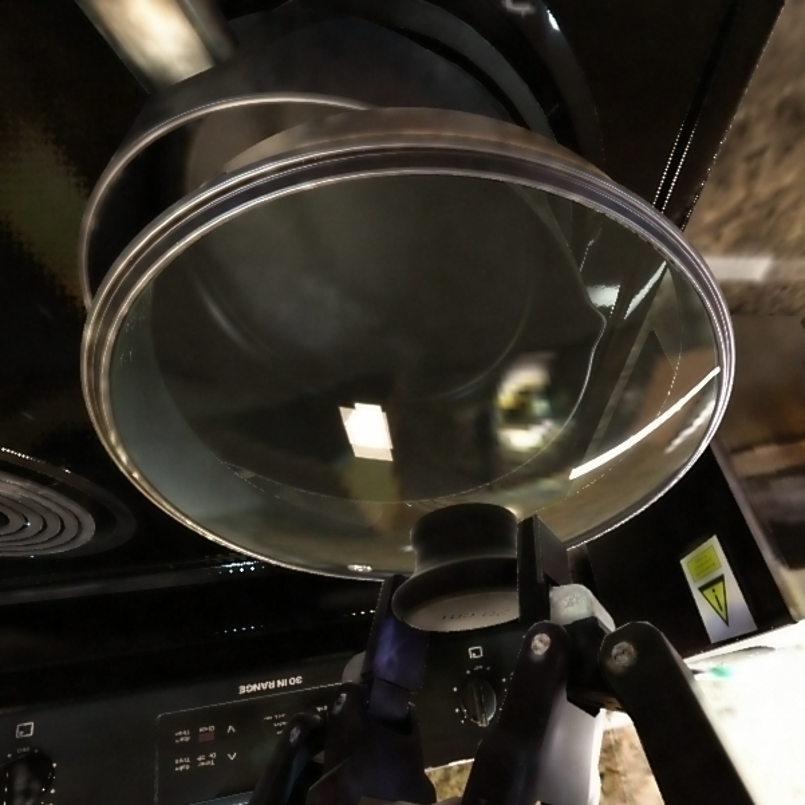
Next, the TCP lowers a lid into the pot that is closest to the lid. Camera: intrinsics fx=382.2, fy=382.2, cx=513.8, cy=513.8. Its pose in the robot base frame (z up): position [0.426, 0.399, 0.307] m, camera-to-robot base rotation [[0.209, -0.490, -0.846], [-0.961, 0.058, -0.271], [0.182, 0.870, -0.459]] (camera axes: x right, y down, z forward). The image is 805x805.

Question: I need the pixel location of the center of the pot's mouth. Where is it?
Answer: (389, 393)
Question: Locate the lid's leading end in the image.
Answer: (452, 425)
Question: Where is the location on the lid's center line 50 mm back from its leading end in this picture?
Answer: (465, 526)
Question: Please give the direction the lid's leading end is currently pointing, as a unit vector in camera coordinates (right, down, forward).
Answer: [-0.17, -0.87, 0.47]
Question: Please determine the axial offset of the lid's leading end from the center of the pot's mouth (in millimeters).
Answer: 32.8 mm
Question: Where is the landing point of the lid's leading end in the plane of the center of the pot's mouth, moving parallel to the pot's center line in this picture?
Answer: (444, 373)
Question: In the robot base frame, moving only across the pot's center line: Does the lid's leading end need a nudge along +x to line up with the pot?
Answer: no
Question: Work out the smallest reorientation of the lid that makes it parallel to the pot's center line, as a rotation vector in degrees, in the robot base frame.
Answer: [1, -1, 0]
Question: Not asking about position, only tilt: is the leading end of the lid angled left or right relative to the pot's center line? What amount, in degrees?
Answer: right, 1°
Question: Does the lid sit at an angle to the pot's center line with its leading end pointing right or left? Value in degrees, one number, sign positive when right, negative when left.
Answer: 1
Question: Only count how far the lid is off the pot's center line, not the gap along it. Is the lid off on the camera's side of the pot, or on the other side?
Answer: the camera's side
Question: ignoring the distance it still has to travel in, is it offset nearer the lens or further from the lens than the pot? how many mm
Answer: nearer the lens, 12.3 mm
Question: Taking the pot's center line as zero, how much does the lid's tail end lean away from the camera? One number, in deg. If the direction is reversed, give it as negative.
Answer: -1
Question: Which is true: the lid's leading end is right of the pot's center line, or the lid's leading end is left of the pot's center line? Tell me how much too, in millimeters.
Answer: right, 26.8 mm
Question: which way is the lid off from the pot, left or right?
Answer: right
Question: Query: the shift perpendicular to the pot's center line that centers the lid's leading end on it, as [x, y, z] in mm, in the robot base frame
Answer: [-14.0, 26.0, 0.0]
